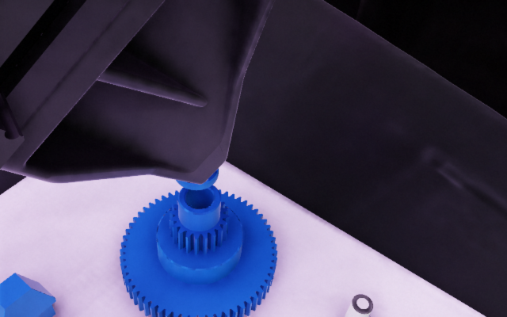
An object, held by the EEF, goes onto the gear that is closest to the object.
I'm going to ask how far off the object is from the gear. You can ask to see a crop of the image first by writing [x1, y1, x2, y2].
[130, 130, 260, 260]
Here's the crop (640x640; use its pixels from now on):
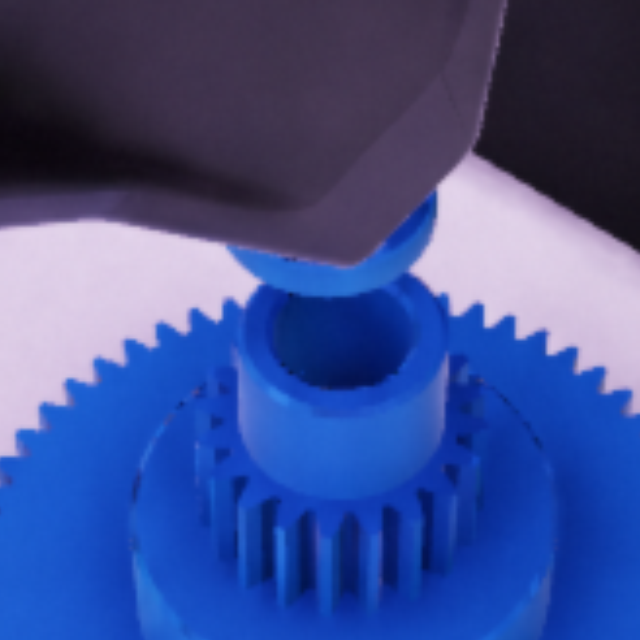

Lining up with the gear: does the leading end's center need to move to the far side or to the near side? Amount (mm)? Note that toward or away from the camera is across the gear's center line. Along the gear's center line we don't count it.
3 mm to the far side

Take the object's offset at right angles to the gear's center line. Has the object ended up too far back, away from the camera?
No

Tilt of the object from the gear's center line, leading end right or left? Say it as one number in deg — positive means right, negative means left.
-0.4
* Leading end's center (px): (327, 216)
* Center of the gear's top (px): (343, 329)
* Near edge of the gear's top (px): (342, 415)
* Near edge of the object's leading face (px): (325, 302)
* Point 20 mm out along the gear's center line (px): (345, 139)
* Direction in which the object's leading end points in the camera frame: [-0.09, 0.67, 0.74]
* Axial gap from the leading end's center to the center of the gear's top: 16 mm
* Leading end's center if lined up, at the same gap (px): (345, 181)
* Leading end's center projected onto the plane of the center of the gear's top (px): (326, 363)
